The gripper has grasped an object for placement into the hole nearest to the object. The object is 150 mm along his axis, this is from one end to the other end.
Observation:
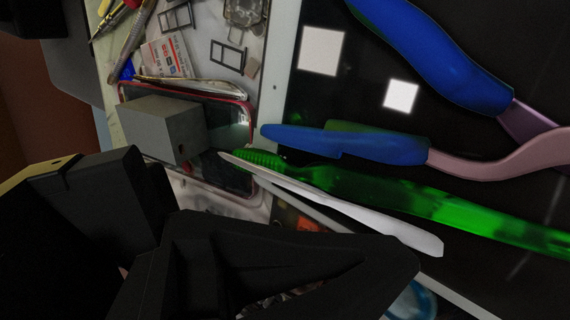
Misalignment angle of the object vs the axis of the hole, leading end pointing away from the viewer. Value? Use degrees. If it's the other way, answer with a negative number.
+18

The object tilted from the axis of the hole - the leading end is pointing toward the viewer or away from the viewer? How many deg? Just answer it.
Away, 18 degrees

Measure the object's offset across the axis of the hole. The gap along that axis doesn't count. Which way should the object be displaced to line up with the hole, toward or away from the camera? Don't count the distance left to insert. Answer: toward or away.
toward

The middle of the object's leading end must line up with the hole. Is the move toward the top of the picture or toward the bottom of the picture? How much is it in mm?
Down, 5 mm

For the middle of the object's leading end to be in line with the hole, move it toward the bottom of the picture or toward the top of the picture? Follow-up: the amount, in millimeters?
Down, 5 mm
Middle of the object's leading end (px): (217, 152)
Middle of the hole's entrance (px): (181, 149)
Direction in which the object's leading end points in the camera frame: [-0.62, -0.21, 0.75]
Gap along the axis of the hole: 31 mm
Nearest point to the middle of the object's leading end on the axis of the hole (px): (211, 158)
